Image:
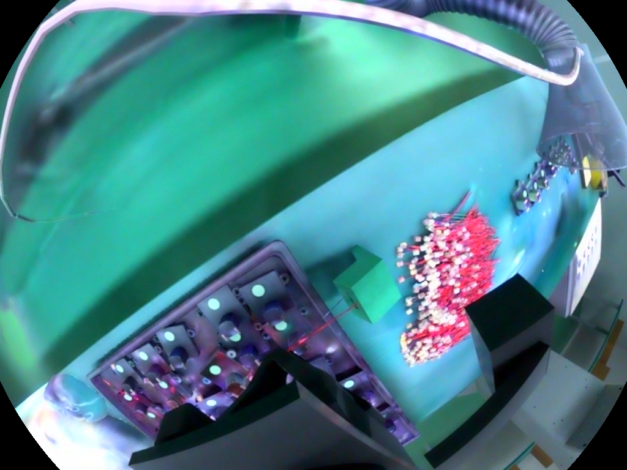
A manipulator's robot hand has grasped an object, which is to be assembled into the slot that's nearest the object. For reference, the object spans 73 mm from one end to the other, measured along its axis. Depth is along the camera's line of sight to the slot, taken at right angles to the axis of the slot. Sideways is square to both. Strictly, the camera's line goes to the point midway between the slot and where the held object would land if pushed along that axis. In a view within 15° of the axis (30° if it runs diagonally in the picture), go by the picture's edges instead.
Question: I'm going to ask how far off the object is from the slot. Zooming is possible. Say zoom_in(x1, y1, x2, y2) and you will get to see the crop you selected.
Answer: zoom_in(280, 280, 380, 380)
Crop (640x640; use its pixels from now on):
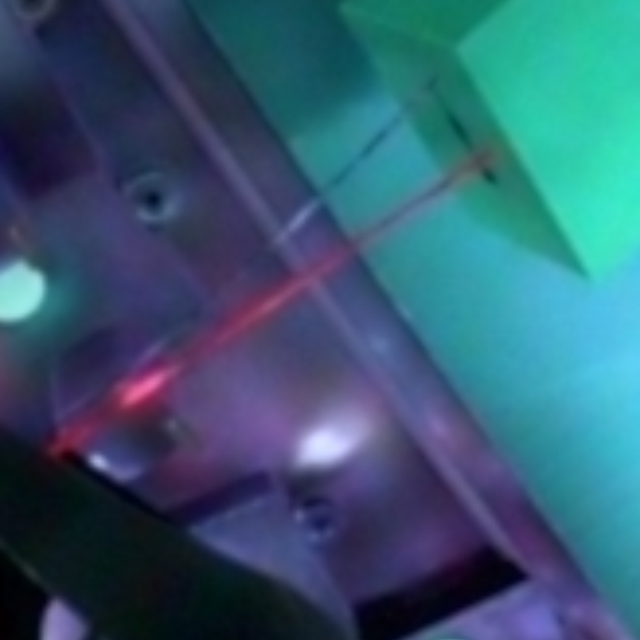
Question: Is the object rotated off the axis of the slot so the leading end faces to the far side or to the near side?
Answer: Near side
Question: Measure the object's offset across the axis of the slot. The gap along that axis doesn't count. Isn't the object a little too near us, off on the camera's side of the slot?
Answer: Yes
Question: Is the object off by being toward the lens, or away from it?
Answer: Toward the lens, 8.4 mm.
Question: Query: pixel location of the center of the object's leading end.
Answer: (466,116)
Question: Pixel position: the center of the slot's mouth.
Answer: (463,137)
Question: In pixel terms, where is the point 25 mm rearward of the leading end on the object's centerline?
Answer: (278,267)
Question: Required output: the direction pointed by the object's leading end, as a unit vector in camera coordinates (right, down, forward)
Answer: [0.79, -0.59, 0.18]
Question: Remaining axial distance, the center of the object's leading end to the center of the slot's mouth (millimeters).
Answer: 0.7 mm
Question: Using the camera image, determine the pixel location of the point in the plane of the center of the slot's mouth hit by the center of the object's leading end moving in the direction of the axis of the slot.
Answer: (471,111)
